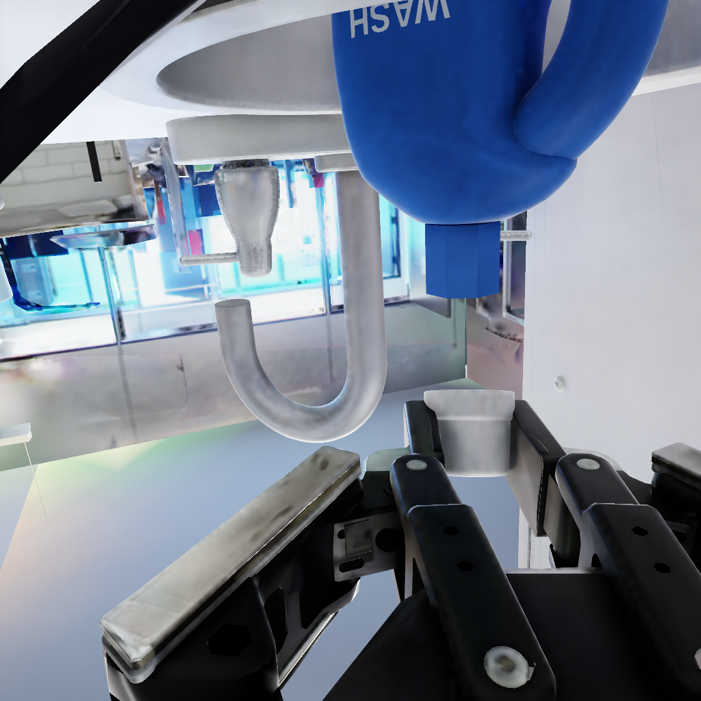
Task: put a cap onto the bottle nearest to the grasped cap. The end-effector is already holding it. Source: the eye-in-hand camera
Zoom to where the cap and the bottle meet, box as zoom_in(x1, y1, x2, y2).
zoom_in(340, 190, 660, 510)
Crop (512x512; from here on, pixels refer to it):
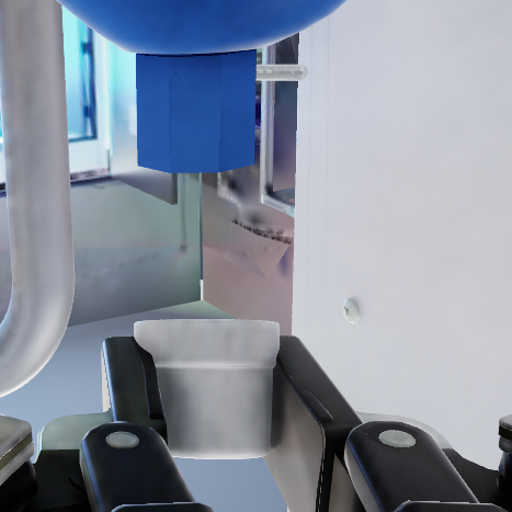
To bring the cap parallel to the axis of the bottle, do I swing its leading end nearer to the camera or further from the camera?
Nearer
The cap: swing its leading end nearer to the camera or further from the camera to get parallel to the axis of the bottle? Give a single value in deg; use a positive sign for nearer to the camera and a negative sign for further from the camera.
25
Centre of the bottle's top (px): (195, 160)
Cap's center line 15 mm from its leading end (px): (206, 407)
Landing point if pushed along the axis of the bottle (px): (204, 158)
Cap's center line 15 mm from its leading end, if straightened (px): (205, 398)
